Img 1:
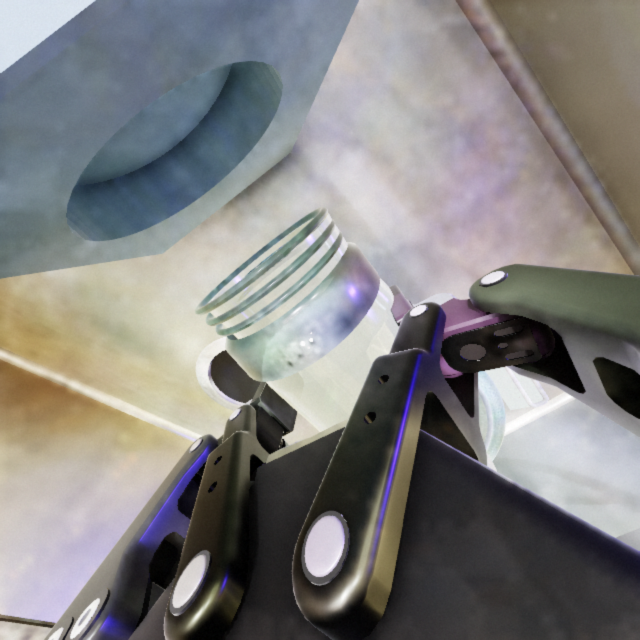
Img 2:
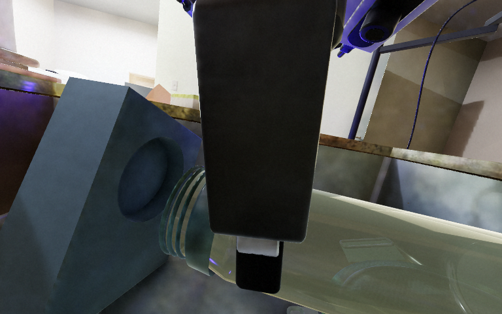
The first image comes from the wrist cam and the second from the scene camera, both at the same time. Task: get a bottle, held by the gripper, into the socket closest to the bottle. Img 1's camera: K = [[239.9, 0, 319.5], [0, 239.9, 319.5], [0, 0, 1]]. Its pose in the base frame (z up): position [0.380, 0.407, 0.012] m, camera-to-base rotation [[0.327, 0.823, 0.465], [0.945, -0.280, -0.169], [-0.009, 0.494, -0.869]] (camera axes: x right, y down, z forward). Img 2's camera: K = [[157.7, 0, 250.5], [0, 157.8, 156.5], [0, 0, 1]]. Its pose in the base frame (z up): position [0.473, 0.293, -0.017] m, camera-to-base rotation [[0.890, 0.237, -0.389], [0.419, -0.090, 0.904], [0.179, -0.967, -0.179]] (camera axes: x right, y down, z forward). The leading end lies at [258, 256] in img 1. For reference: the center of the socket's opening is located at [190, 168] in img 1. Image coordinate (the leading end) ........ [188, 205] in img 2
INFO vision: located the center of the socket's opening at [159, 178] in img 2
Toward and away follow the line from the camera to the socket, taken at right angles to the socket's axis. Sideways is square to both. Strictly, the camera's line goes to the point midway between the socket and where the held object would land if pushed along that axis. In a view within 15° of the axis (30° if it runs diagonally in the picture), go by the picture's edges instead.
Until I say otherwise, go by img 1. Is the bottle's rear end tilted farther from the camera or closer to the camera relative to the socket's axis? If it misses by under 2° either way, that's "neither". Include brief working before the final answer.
If it were straight, the bottle would be seen about 93° from end-on
It's seen about 94° from end-on
Its rear end leans 94 - 93 = 1° farther from the camera, so its leading end points closer to the camera
=> neither
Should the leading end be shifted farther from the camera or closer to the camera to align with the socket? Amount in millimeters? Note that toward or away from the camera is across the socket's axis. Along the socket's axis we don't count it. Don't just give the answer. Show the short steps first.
Img 1: leading end at [258, 256], socket at [190, 168]
Img 2: leading end at [188, 205], socket at [159, 178]
Let g be the gap along the axis, d the offset away from img 1's camera, and s the offset to the right in img 1
s ≈ -0.9 mm
In img 1 it looks 33.0 mm out along the axis: 0.96 g + 0.28 d = 33.0
In img 2 it looks 14.0 mm across the axis (down is positive): 0.99 d - 0.1 s = 14.0
Solving: g = 30.3 mm, d = 14.1 mm
=> 14.1 mm closer
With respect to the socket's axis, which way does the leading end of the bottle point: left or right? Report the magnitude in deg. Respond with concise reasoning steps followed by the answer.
Leading end at [258, 256]
50 mm back along its center line: [329, 343]
If it were straight, that would be at [329, 343]
The difference has a component of 0.5 px right
At about 2.12 px/mm, that's 0.5 / 2.12 = 0.2 mm
Its rear end leans asin(0.2 / 50) = 0° that way
=> 0°
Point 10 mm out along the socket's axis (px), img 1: [216, 200]
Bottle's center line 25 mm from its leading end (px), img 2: [220, 214]
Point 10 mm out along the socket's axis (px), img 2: [170, 181]
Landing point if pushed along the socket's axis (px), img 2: [152, 196]
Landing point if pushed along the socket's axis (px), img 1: [197, 181]
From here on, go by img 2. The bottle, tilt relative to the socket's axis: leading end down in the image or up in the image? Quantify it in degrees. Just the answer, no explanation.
0°
